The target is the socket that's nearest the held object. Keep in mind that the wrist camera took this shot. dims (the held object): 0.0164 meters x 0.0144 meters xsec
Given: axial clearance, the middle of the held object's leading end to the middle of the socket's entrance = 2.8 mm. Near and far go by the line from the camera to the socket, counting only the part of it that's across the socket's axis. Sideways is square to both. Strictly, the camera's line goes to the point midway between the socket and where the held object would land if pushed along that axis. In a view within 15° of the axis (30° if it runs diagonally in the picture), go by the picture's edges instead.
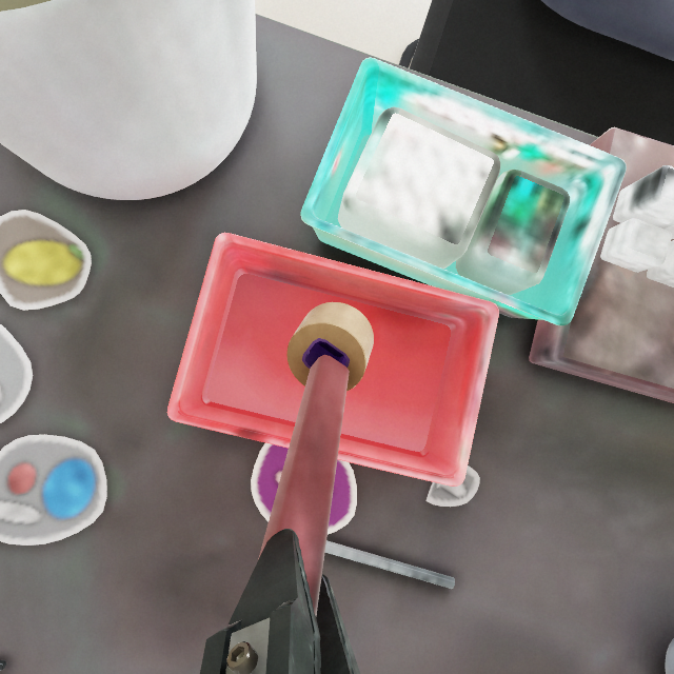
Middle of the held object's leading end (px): (329, 371)
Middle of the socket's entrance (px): (325, 360)
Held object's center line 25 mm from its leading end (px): (322, 402)
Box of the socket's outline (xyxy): [305, 341, 346, 378]
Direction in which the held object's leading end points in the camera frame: [0.09, -0.45, 0.89]
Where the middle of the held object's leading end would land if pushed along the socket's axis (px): (330, 369)
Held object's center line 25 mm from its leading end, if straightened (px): (316, 400)
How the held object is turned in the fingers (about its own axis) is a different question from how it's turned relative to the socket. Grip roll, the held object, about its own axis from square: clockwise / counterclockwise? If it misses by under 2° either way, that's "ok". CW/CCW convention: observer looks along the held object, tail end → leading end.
Counterclockwise
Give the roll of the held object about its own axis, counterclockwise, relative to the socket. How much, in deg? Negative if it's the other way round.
-2
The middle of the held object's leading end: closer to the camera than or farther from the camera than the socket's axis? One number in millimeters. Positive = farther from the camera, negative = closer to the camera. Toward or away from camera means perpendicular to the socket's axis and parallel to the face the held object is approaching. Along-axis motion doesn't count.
+3.3
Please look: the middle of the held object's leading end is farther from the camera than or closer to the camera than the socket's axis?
Farther
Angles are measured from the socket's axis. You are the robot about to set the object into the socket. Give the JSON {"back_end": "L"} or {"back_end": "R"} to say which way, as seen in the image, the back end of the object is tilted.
{"back_end": "R"}
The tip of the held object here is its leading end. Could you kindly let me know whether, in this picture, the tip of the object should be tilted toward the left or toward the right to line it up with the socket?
The tip should be tilted toward the right.
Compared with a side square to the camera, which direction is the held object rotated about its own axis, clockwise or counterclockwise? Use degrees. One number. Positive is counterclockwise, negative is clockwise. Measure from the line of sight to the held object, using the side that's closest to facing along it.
-25
